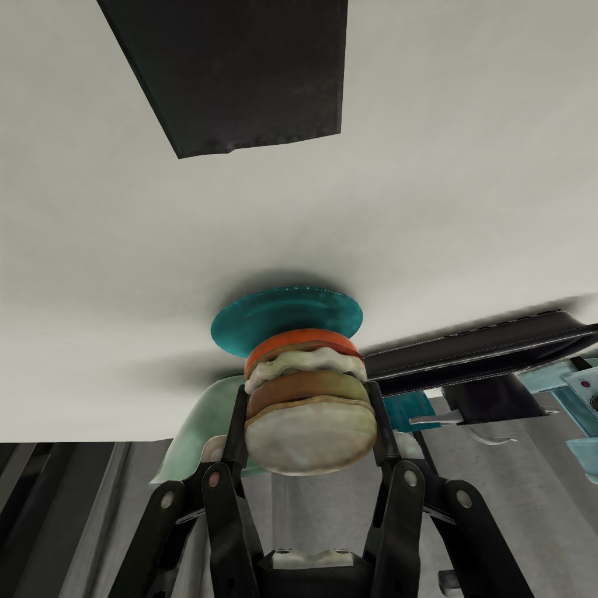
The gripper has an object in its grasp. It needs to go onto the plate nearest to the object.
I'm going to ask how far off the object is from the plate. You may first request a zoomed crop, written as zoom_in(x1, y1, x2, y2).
zoom_in(130, 260, 400, 530)
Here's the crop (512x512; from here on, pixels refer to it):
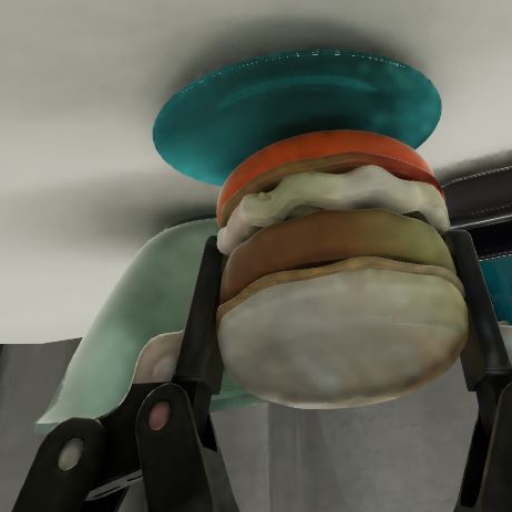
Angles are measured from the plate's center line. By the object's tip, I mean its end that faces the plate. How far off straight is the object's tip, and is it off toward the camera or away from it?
13°, away from the camera
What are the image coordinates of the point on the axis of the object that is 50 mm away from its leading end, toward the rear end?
(347, 357)
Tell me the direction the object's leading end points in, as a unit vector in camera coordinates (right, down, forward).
[-0.10, -0.65, 0.75]
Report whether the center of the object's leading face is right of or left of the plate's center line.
right
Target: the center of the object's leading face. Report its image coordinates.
(326, 193)
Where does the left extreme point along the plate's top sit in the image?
(161, 159)
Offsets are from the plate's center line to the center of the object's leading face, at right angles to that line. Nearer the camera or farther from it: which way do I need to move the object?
Nearer the camera.
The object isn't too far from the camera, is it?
Yes, it is.
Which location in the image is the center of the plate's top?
(302, 141)
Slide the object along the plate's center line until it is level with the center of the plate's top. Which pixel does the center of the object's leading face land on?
(321, 153)
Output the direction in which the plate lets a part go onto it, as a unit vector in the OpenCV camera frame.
[-0.12, -0.80, 0.59]
